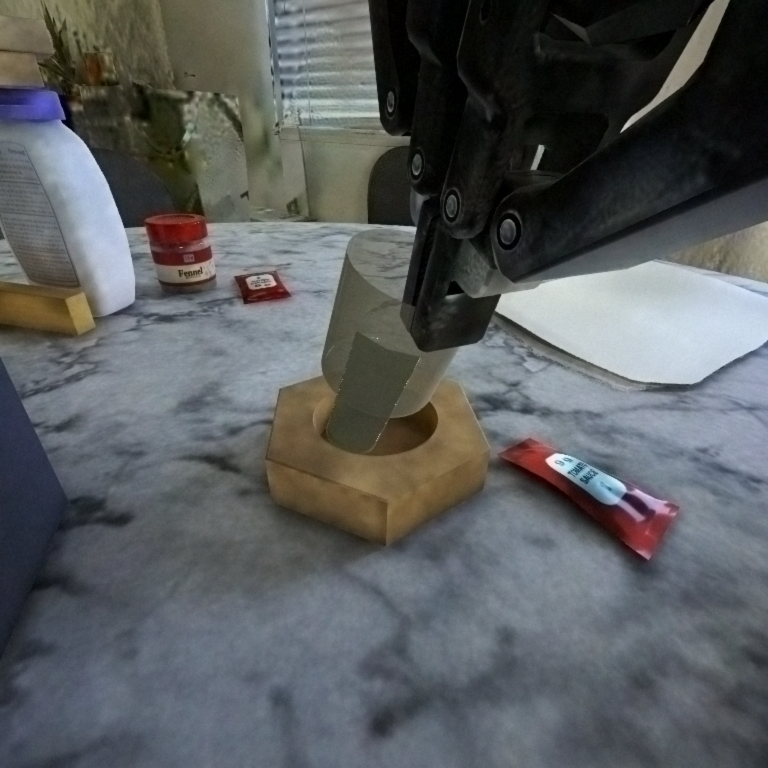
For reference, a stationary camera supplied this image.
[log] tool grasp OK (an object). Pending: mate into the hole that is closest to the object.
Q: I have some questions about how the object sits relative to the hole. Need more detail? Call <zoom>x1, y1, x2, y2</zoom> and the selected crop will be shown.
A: <zoom>220, 220, 480, 480</zoom>
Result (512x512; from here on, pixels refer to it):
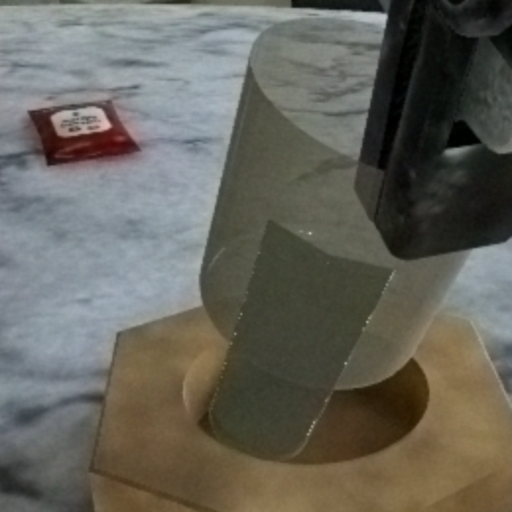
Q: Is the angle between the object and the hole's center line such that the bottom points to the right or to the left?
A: left
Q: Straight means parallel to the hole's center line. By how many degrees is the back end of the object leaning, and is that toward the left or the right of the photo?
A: 15°, toward the right.
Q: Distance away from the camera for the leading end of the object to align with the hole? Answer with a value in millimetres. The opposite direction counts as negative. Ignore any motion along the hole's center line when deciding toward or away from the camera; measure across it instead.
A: 0.3
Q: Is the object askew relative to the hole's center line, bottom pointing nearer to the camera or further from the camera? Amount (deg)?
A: 13° further
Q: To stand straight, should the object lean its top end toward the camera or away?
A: away
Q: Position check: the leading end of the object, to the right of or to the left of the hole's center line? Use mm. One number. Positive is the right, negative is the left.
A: 0.3
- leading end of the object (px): (309, 307)
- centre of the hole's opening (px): (306, 383)
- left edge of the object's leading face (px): (198, 283)
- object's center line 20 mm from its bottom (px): (340, 227)
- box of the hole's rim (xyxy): [183, 320, 428, 464]
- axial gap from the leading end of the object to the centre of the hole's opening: 18.3 mm
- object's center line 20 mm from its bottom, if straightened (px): (310, 211)
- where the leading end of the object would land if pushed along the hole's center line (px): (307, 384)
